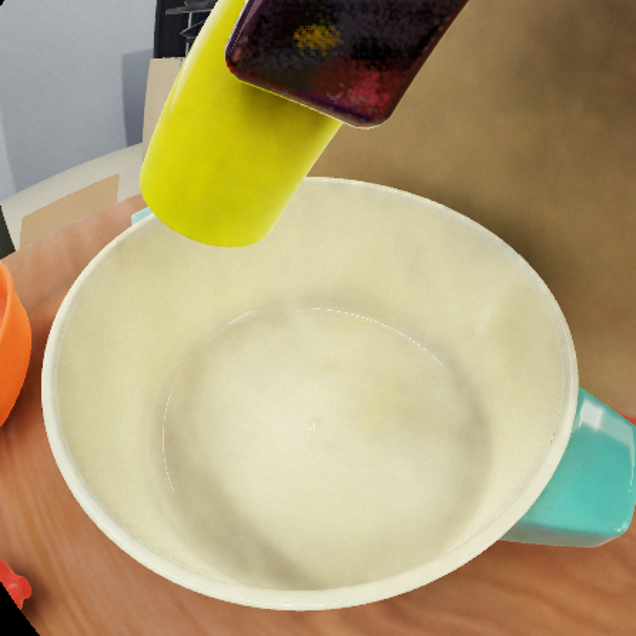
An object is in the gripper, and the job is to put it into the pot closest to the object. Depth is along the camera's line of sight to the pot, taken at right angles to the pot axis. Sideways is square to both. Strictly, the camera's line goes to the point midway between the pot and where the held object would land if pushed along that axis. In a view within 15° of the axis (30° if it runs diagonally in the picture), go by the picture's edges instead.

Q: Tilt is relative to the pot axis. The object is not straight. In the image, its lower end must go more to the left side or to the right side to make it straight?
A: right
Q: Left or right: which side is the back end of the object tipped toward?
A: Right
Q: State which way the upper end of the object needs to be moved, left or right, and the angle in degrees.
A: Left, 27.5 degrees
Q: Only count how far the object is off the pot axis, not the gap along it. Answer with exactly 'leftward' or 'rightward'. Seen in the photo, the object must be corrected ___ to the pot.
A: rightward
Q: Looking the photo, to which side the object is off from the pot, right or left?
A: Left
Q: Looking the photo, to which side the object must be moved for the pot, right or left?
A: Right
